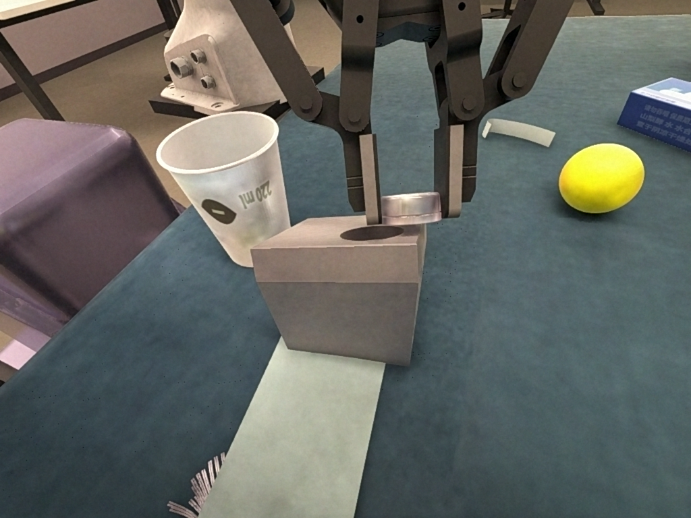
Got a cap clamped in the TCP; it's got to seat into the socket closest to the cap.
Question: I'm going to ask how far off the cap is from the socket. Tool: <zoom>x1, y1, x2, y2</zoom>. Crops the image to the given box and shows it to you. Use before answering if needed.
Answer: <zoom>300, 110, 570, 380</zoom>
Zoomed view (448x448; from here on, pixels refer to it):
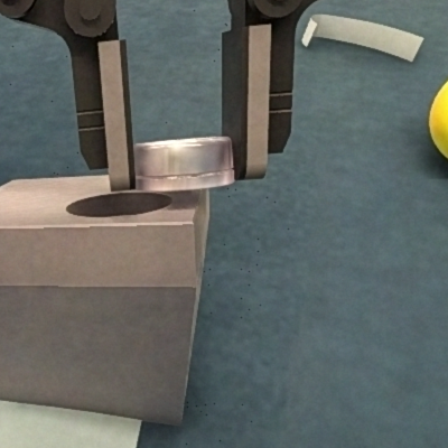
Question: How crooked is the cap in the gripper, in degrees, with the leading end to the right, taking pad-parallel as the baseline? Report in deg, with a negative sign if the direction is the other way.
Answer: 0
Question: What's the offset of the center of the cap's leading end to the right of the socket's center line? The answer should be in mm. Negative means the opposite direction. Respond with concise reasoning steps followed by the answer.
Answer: Leading end at [181, 185], socket at [118, 203]
Gap along the axis ≈ 4.2 mm
Pushed straight in, it lands at [182, 200]
Its miss has a component of 64.1 px to the right
Scale that way ≈ 3.59 px/mm
Offset = 64.1 / 3.59 = 17.9 mm
Final answer: 17.9
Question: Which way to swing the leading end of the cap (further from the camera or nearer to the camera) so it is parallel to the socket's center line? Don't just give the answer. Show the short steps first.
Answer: Leading end at [181, 185]
10 mm back along its center line: [180, 148]
If it were straight, that would be at [180, 148]
The difference has a component of 0.5 px further from the camera
At about 0.54 px/mm, that's 0.5 / 0.54 = 0.9 mm
Its tail end leans asin(0.9 / 10) = 5° that way, so its leading end points nearer to the camera
Final answer: further
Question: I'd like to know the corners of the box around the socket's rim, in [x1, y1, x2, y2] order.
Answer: [65, 192, 172, 217]
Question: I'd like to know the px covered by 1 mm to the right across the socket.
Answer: 3.5
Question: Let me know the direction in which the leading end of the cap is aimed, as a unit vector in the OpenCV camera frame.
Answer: [0.09, 0.98, 0.19]
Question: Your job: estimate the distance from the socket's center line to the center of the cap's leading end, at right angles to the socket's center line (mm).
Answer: 17.9
